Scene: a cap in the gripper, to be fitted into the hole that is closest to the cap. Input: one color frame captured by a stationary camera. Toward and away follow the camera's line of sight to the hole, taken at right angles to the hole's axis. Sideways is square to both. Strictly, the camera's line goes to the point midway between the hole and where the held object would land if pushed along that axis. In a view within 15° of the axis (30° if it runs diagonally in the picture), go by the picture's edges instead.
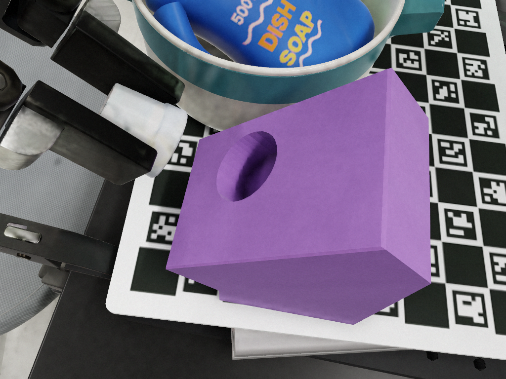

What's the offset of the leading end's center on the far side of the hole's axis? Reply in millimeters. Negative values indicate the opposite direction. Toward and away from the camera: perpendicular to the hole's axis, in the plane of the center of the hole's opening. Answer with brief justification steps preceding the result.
Leading end at [169, 145], hole at [245, 165]
Gap along the axis ≈ 21.4 mm
Pushed straight in, it lands at [214, 174]
Its miss has a component of 20.3 px away from the camera
Scale that way ≈ 1.63 px/mm
Offset = 20.3 / 1.63 = 12.5 mm
So: 12.5
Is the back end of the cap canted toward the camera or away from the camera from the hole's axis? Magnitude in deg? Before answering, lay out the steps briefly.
If it were straight, the cap would be seen about 63° from end-on
It's seen about 79° from end-on
Its back end leans 79 - 63 = 16° away from the camera, so its leading end points toward the camera
So: 16° away
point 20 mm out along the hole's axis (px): [203, 135]
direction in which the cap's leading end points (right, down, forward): [0.81, 0.43, 0.40]
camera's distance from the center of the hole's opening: 14.7 cm
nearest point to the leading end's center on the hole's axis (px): [199, 133]
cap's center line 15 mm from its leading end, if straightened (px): [132, 121]
